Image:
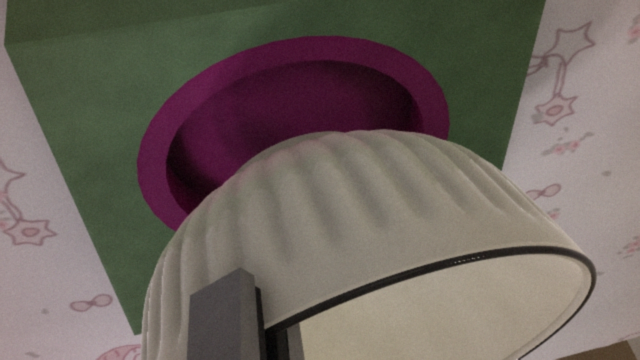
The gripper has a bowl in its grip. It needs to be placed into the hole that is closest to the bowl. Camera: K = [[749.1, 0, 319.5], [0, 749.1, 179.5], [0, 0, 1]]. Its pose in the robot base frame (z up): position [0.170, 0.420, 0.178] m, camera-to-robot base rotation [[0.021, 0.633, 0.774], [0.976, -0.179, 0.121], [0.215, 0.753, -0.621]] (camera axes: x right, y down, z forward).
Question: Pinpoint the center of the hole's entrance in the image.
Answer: x=298, y=160

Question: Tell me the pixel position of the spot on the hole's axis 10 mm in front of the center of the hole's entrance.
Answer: x=305, y=185

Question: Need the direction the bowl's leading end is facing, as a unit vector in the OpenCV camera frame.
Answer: [-0.33, -0.80, 0.50]

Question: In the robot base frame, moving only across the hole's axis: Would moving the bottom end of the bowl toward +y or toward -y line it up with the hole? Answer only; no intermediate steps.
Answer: +y

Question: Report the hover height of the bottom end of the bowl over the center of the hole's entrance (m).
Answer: 0.007

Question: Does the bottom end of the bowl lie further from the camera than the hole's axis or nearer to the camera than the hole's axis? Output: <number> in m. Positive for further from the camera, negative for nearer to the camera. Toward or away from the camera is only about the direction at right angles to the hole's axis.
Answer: +0.001

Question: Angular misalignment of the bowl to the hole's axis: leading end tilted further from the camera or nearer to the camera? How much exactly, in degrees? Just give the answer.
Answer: 8° nearer

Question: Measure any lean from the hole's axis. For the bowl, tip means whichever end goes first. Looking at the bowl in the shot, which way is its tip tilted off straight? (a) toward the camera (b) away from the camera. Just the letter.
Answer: a

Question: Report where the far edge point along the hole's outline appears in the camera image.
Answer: x=317, y=232

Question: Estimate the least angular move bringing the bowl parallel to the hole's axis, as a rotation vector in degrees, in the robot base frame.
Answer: [7, -7, 0]

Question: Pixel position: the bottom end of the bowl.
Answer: x=298, y=181

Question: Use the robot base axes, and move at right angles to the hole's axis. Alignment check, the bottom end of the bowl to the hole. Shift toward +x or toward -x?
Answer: -x

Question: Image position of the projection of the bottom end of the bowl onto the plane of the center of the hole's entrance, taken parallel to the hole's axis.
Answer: x=294, y=163

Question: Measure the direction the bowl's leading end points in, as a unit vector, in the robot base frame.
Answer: [-0.13, -0.12, -0.98]

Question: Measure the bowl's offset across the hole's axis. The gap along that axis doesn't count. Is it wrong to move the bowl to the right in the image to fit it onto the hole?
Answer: No

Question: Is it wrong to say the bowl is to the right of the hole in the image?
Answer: Yes

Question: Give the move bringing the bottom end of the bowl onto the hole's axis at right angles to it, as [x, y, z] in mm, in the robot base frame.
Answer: [-0.8, 1.3, 0.0]
